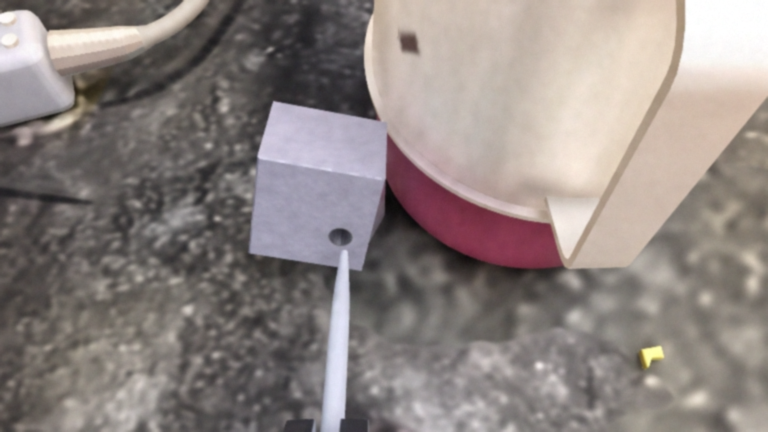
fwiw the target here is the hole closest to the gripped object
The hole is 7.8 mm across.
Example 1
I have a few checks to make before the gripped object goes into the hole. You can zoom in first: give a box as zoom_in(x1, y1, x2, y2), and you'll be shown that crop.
zoom_in(260, 170, 420, 330)
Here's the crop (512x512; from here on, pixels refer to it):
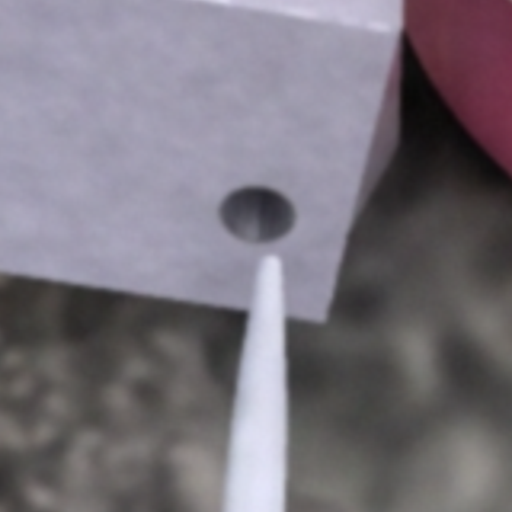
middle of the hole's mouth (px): (257, 214)
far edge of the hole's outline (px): (255, 241)
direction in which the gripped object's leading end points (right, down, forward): [0.00, -0.68, 0.73]
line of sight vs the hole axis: 43 degrees
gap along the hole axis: 10 mm
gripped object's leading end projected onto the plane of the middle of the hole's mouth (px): (276, 197)
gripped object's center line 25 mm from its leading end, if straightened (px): (252, 446)

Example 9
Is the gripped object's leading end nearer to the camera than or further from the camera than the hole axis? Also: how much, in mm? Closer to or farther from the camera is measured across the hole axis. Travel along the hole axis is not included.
nearer, 3 mm

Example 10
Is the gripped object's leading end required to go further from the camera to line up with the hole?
yes

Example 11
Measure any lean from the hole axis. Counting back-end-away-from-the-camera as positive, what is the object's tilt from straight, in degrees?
2 degrees

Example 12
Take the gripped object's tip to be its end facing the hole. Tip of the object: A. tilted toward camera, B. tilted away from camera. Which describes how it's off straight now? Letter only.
A
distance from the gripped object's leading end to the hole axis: 3 mm
